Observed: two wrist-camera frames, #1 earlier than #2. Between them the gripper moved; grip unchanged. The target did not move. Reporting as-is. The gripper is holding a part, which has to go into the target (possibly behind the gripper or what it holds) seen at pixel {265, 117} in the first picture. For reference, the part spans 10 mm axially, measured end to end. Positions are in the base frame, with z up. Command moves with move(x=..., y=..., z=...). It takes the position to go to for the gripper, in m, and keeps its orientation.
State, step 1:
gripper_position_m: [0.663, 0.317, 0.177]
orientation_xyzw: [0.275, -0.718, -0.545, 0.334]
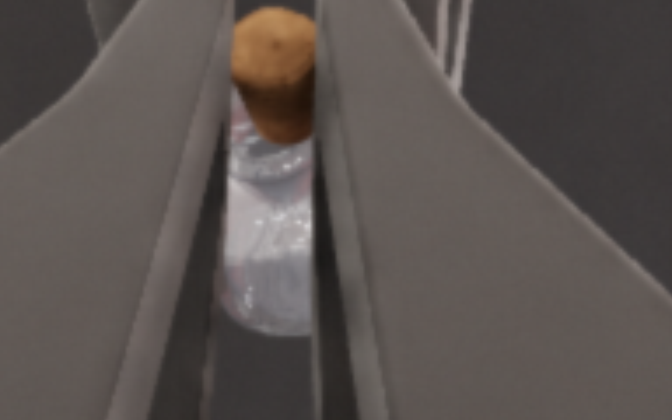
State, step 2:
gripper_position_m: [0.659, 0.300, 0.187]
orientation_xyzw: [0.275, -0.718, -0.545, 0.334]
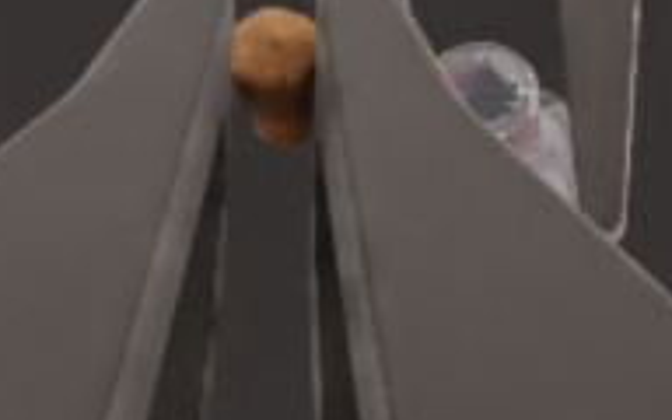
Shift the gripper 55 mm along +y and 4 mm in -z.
move(x=0.659, y=0.355, z=0.183)
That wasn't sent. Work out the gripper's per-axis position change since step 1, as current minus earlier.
[-0.004, -0.017, 0.010]
